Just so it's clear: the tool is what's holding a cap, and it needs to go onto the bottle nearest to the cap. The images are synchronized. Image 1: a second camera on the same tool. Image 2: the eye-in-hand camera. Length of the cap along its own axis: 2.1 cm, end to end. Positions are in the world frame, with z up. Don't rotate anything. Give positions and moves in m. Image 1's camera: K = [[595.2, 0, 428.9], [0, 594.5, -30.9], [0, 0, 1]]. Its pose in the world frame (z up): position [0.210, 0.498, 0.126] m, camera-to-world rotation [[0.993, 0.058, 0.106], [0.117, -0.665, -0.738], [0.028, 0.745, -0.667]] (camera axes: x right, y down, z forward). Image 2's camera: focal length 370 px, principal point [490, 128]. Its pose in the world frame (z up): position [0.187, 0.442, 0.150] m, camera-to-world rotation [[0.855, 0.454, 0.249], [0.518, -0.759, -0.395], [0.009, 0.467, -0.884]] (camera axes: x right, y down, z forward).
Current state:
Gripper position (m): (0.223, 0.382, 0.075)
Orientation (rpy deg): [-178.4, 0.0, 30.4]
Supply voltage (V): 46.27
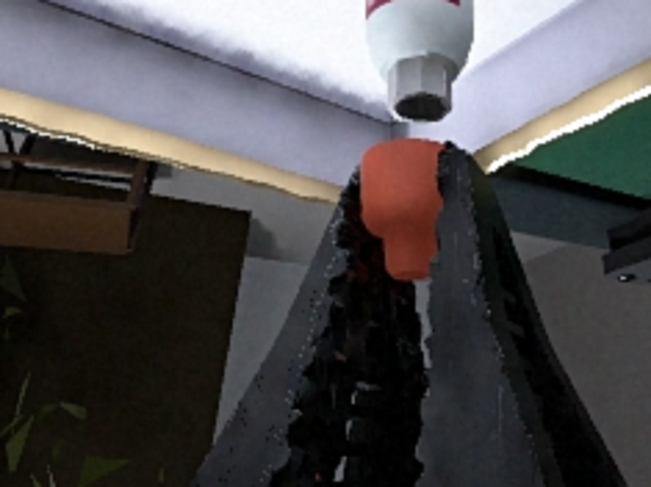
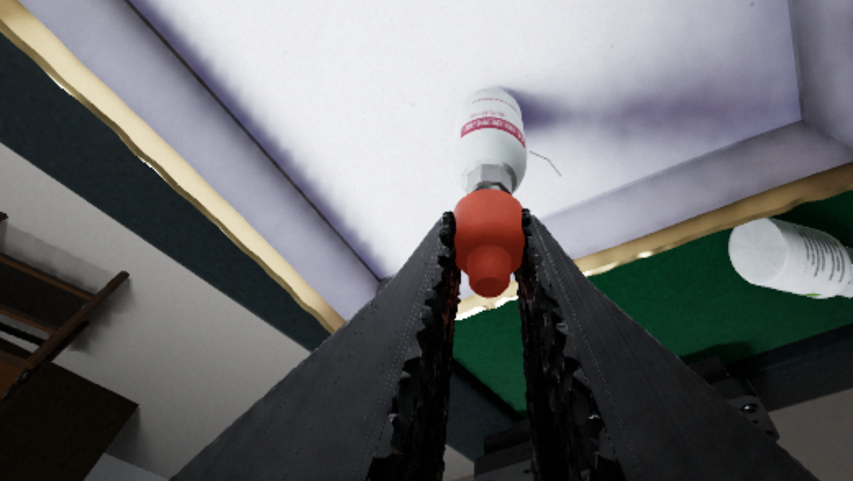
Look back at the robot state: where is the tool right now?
(0.223, 0.382, 0.075)
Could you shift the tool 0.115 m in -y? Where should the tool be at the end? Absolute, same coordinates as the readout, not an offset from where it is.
(0.223, 0.267, 0.075)
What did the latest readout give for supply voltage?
46.27 V
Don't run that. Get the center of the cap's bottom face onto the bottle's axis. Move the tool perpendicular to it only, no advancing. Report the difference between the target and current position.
(0.003, -0.004, 0.000)
